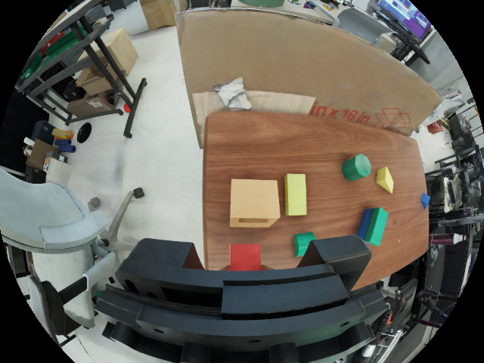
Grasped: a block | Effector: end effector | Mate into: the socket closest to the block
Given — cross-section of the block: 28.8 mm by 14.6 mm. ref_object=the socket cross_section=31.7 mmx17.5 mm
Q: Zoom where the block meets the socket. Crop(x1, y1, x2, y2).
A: crop(190, 170, 290, 270)
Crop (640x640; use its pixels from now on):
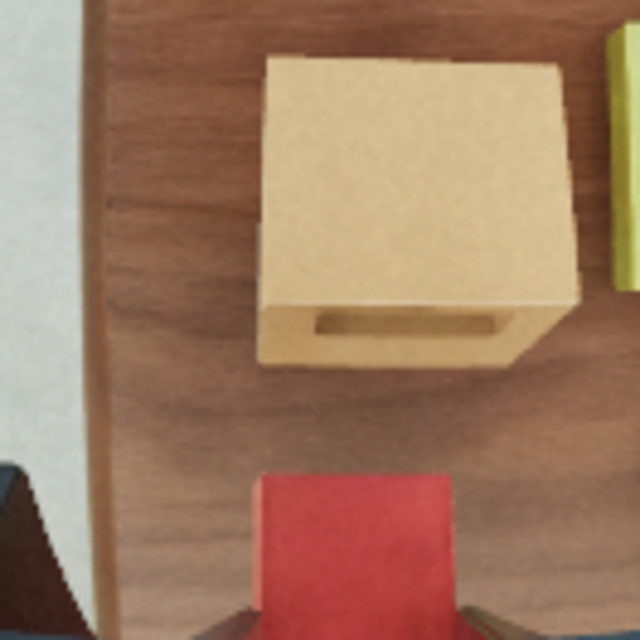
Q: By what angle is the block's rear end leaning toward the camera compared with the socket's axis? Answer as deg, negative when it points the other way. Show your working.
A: If it were straight, the block would be seen about 85° from end-on
It's seen about 86° from end-on
Its rear end leans 86 - 85 = 1° away from the camera, so its leading end points toward the camera
Final answer: -1
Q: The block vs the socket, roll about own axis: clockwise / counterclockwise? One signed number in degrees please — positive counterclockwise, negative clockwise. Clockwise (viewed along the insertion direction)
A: -4
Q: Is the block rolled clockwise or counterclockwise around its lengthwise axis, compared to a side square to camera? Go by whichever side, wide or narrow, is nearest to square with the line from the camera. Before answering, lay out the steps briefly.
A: Across its leading end, its midline runs from (257, 475) to (442, 474)
Square to the camera, that would run from (257, 476) to (444, 473)
So it's rolled about 10° clockwise
Final answer: Clockwise
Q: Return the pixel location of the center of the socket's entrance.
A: (412, 325)
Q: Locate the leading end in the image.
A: (350, 476)
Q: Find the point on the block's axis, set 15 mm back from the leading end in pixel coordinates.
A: (352, 572)
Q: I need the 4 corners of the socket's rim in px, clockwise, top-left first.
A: (318, 311), (519, 312), (496, 336), (312, 336)
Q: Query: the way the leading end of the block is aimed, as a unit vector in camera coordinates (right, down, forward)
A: [-0.01, -0.91, 0.42]
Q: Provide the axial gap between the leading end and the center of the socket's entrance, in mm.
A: 25.0 mm
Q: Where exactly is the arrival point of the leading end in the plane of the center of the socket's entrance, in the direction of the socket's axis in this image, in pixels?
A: (350, 319)
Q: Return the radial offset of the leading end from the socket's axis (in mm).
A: 11.2 mm
